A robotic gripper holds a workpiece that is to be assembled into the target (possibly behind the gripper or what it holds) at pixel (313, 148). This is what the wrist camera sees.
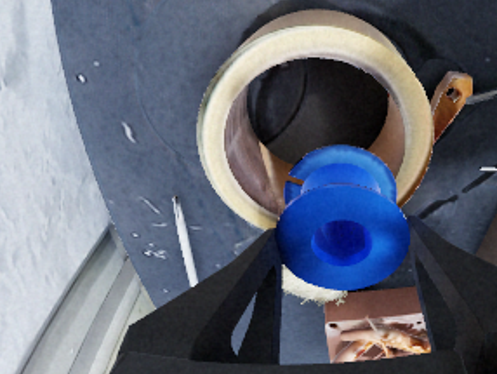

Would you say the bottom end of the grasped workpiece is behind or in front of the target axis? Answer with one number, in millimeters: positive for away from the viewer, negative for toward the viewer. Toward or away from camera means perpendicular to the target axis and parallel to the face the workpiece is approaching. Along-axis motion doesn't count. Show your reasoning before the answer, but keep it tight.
Leading end at (340, 195), target at (313, 148)
Gap along the axis ≈ 3.6 mm
Pushed straight in, it lands at (340, 191)
Its miss has a component of 42.0 px away from the viewer
Scale that way ≈ 1.95 px/mm
Offset = 42.0 / 1.95 = 21.5 mm
Answer: 21.5
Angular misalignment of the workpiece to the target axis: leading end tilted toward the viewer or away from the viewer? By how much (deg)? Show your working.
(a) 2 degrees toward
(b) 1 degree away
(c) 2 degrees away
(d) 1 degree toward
Leading end at (340, 195)
30 mm back along its center line: (341, 237)
If it were straight, that would be at (343, 240)
The difference has a component of 2.6 px toward the viewer
At about 1.95 px/mm, that's 2.6 / 1.95 = 1.3 mm
Its rear end leans asin(1.3 / 30) = 2° that way, so its leading end points away from the viewer
Answer: c
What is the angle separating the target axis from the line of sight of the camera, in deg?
28
